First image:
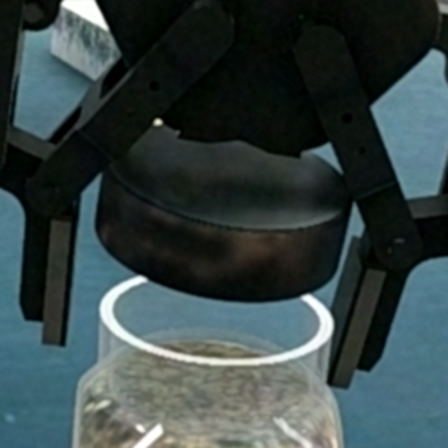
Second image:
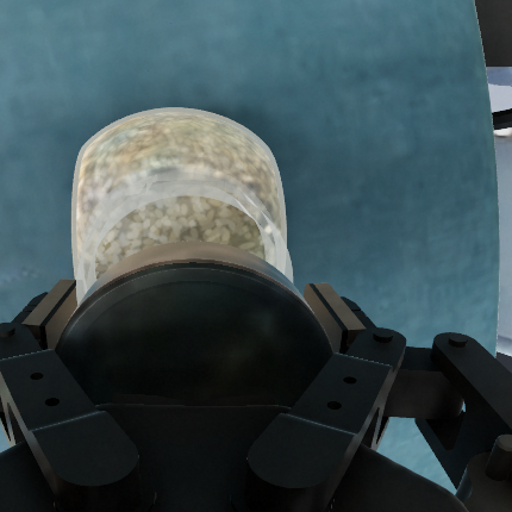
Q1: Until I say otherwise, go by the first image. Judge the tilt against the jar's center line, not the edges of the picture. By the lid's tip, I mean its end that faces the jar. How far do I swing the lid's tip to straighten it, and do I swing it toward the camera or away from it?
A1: 6°, toward the camera
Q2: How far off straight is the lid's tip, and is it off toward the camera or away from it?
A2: 6°, away from the camera
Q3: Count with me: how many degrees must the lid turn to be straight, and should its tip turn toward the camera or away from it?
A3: 6 degrees, toward the camera.
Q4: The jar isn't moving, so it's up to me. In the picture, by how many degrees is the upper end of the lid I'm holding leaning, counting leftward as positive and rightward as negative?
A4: -6°
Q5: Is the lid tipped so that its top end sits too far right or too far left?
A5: right
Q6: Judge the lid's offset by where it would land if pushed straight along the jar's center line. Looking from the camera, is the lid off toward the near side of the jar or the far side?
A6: Far side
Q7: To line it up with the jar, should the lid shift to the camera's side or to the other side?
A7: the camera's side
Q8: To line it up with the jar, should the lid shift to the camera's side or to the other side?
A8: the camera's side
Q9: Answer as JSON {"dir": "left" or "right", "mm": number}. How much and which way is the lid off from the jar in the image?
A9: {"dir": "left", "mm": 1.4}
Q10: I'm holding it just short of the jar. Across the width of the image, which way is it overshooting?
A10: To the left.
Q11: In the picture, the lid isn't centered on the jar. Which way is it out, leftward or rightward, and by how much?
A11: Leftward, 1.4 mm
